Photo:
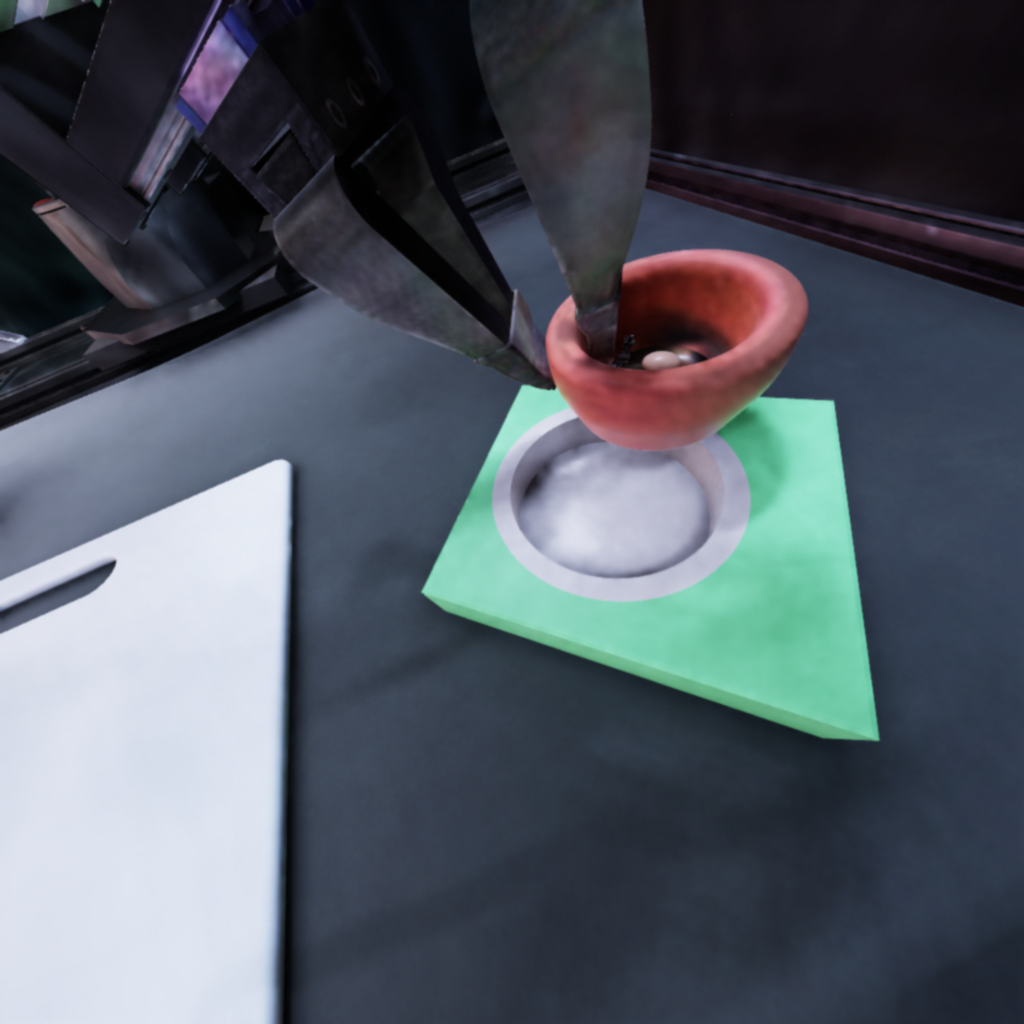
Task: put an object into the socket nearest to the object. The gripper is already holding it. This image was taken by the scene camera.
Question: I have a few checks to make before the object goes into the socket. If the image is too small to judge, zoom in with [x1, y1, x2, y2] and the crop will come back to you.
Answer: [380, 150, 910, 680]
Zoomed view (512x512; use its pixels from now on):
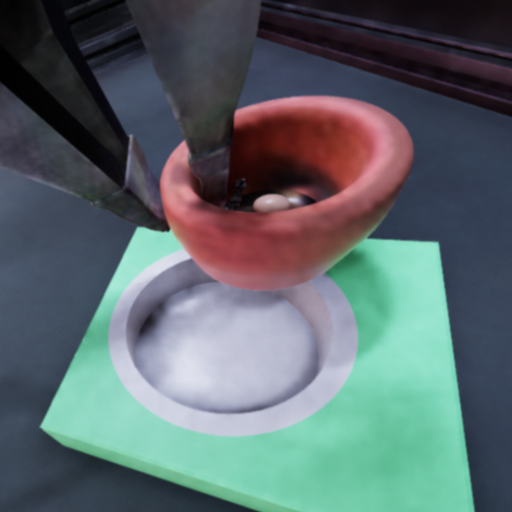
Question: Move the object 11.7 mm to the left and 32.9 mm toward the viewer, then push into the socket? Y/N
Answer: No. Swing the object's upper end 3 degrees to the right, pivoting on its bottom. Then make that move, and guide it straight in.
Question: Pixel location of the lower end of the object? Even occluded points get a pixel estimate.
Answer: (263, 238)
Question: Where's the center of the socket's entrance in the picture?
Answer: (221, 320)
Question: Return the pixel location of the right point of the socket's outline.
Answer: (333, 329)
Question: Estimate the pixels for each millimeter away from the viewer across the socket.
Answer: 2.2
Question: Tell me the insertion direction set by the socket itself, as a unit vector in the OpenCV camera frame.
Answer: [0.21, 0.53, 0.82]
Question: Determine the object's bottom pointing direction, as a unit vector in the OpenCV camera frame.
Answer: [0.26, 0.51, 0.82]
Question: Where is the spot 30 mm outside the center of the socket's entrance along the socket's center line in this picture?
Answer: (223, 259)
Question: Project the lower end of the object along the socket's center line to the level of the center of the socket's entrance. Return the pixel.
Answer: (260, 258)
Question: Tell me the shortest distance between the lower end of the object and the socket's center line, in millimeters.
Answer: 34.9 mm
